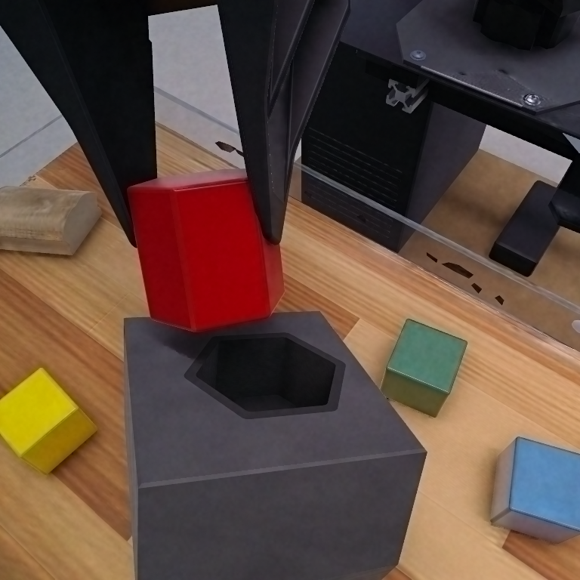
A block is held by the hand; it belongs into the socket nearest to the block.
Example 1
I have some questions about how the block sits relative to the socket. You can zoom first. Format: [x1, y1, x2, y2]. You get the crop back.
[50, 150, 410, 510]
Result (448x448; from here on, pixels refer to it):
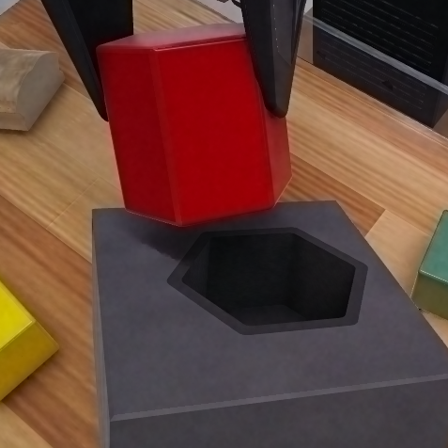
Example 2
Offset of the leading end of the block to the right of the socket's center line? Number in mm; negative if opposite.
-17
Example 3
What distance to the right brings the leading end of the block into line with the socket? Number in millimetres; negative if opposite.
17
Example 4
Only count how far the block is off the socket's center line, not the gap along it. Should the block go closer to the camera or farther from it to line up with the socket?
Closer
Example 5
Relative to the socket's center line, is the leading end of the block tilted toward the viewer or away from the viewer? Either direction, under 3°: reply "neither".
toward
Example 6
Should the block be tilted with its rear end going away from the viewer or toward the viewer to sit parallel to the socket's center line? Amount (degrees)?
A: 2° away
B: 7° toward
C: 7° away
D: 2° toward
B
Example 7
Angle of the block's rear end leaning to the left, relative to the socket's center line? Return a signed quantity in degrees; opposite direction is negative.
12
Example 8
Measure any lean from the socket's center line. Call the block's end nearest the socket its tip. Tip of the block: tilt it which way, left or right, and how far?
12° to the left
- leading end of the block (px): (212, 196)
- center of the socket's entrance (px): (272, 274)
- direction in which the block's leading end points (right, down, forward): [0.10, 0.95, 0.30]
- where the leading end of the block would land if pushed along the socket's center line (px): (208, 254)
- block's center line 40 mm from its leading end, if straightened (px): (223, 36)
